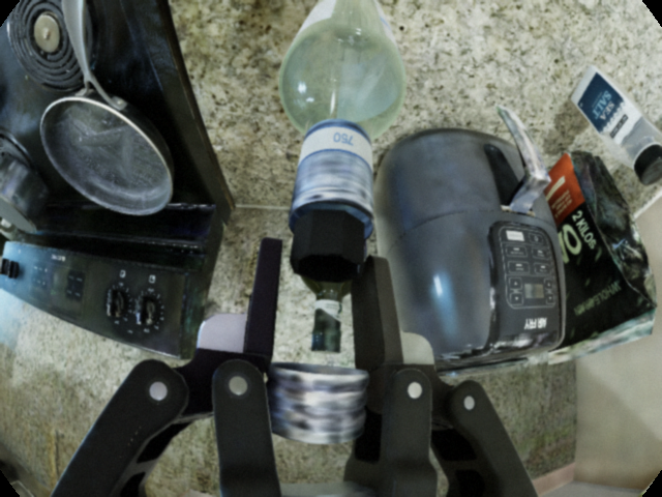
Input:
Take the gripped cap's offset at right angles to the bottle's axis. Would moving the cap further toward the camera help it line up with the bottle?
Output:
Yes

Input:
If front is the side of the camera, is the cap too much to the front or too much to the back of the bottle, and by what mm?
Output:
Too much to the back, 1.9 mm.

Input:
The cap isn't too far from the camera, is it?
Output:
Yes, it is.

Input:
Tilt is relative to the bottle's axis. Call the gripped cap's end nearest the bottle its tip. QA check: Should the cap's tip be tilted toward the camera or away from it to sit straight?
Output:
The tip should be tilted 8° away from the camera.

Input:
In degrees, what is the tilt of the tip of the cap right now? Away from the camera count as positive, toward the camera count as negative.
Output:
-8°
